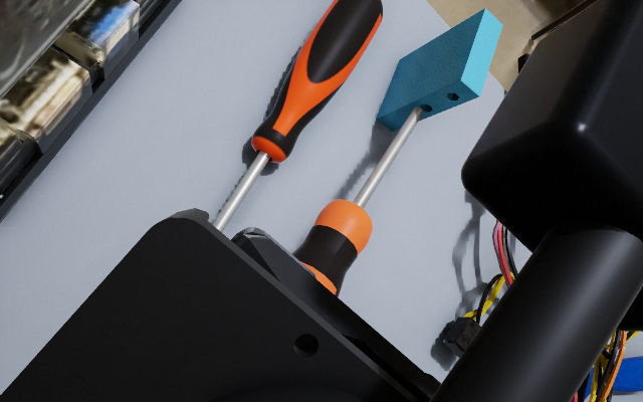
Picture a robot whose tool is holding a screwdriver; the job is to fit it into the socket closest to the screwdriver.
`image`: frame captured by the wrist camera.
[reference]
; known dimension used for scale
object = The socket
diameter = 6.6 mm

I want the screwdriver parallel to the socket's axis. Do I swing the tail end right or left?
right
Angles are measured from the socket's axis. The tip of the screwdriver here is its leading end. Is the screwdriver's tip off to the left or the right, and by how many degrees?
The right, 9°
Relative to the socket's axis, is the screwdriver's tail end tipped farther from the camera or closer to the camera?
closer
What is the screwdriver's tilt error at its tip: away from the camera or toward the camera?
The tip is off by 14° away from the camera.
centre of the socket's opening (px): (426, 108)
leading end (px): (418, 111)
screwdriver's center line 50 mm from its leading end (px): (377, 175)
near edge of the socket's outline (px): (427, 104)
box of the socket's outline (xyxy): [420, 104, 432, 112]
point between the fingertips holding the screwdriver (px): (276, 327)
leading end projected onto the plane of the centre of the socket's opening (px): (420, 106)
